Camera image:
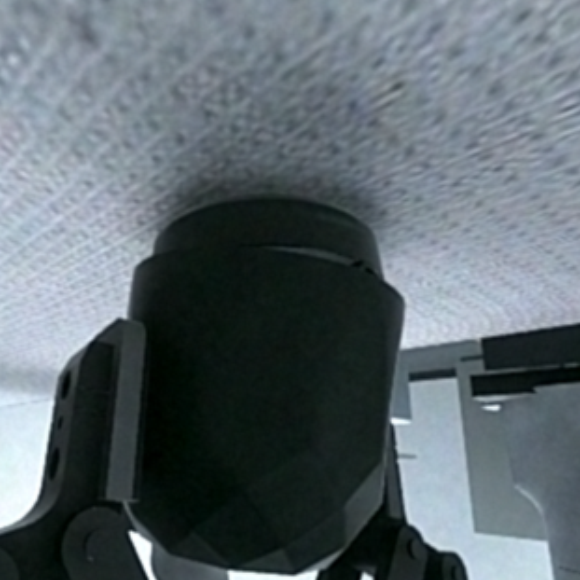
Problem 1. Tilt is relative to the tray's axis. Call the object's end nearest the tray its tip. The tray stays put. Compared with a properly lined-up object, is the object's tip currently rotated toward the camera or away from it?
The tip is rotated 2° toward the camera.

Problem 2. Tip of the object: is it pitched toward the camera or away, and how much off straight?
Toward, 2°

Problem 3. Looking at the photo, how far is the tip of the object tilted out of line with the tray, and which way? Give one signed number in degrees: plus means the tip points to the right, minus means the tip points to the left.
7°

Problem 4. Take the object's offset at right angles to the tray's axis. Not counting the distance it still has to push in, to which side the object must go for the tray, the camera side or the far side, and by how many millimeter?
To the far side, 31 mm.

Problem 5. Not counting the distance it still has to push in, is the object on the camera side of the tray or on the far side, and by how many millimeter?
On the camera side, 31 mm.

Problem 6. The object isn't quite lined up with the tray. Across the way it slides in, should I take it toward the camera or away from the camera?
away
